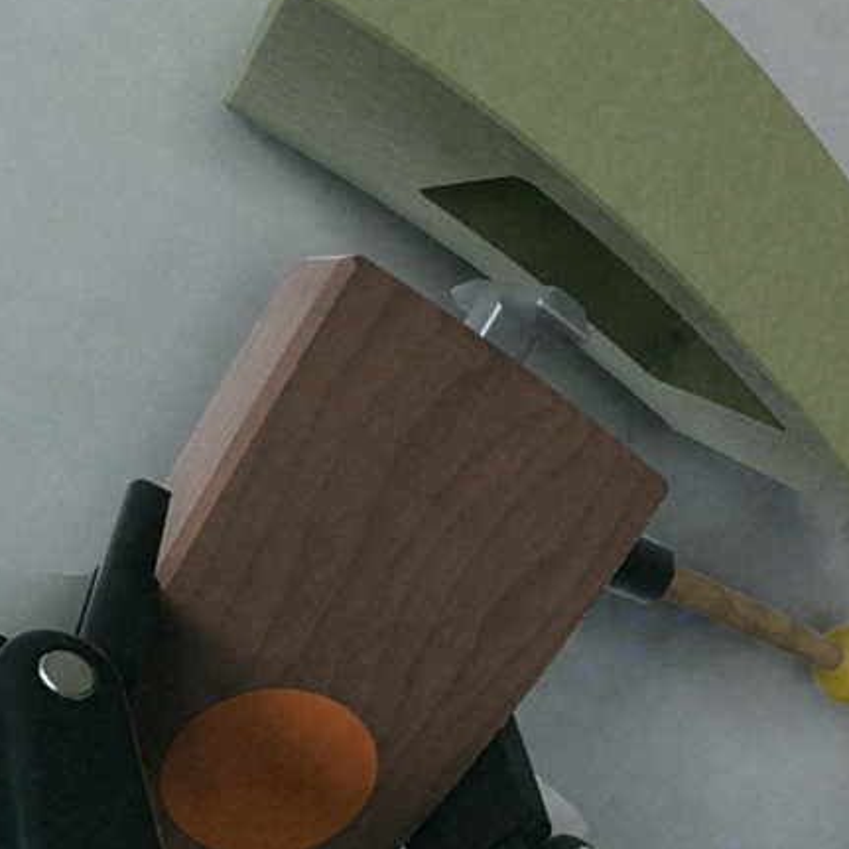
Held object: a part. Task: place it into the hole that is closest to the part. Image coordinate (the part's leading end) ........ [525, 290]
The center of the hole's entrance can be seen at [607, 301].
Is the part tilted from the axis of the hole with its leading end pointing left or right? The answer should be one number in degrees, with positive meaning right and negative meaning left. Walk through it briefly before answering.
Leading end at [525, 290]
50 mm back along its center line: [327, 604]
If it were straight, that would be at [326, 601]
The difference has a component of 2.8 px right
At about 7.23 px/mm, that's 2.8 / 7.23 = 0.4 mm
Its tail end leans asin(0.4 / 50) = 0° that way
So: 0
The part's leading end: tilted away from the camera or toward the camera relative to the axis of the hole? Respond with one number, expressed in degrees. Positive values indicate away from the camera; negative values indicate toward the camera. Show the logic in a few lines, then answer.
Leading end at [525, 290]
50 mm back along its center line: [327, 604]
If it were straight, that would be at [326, 601]
The difference has a component of 2.4 px toward the camera
At about 2.21 px/mm, that's 2.4 / 2.21 = 1.1 mm
Its tail end leans asin(1.1 / 50) = 1° that way, so its leading end points away from the camera
So: 1
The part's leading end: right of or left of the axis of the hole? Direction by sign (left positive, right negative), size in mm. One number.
9.9
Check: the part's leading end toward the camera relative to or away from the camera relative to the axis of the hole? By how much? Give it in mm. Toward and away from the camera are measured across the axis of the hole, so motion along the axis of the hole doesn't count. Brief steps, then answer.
Leading end at [525, 290], hole at [607, 301]
Gap along the axis ≈ 6.0 mm
Pushed straight in, it lands at [548, 254]
Its miss has a component of 7.2 px toward the camera
Scale that way ≈ 1.76 px/mm
Offset = 7.2 / 1.76 = 4.1 mm
So: toward, 4.1 mm
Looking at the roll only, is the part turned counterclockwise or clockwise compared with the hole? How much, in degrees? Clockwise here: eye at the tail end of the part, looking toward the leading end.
counterclockwise, 2 degrees
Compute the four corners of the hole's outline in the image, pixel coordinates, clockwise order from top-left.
[413, 189], [521, 174], [791, 435], [653, 378]
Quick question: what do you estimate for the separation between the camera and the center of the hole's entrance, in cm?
10.5 cm
